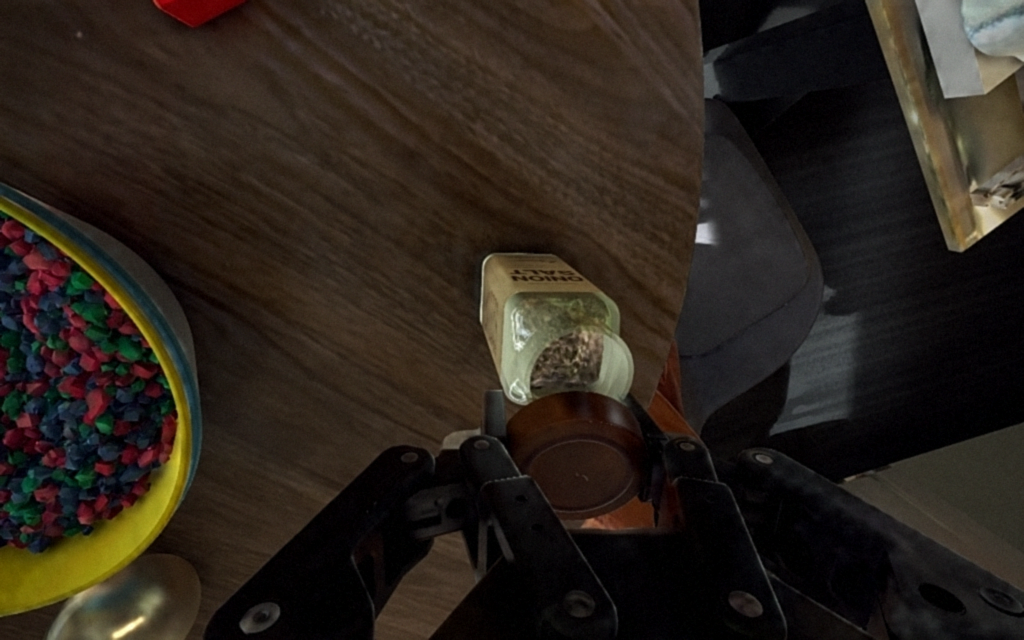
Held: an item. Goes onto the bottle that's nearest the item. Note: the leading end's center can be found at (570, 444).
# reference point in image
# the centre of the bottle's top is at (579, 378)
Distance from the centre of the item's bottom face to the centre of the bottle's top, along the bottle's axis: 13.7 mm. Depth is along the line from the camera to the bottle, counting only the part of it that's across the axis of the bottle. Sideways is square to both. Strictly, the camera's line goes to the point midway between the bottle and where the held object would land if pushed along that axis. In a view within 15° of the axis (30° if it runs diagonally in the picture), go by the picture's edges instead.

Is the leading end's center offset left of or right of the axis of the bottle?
left

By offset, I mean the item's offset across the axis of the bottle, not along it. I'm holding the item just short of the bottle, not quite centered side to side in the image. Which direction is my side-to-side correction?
Rightward.

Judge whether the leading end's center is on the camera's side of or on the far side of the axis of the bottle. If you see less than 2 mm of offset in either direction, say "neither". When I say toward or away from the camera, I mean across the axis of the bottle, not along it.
far side

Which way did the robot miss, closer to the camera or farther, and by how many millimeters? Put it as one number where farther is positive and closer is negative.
+10.5 mm

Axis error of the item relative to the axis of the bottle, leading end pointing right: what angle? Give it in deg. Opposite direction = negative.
12

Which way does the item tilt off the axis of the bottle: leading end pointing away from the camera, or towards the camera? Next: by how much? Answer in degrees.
towards, 6°

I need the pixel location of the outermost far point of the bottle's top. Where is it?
(602, 419)

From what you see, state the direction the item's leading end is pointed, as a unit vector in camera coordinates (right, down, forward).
[-0.04, -0.53, 0.85]

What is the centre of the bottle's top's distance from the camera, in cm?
15.5 cm

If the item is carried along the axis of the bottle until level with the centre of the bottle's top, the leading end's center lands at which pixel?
(558, 421)
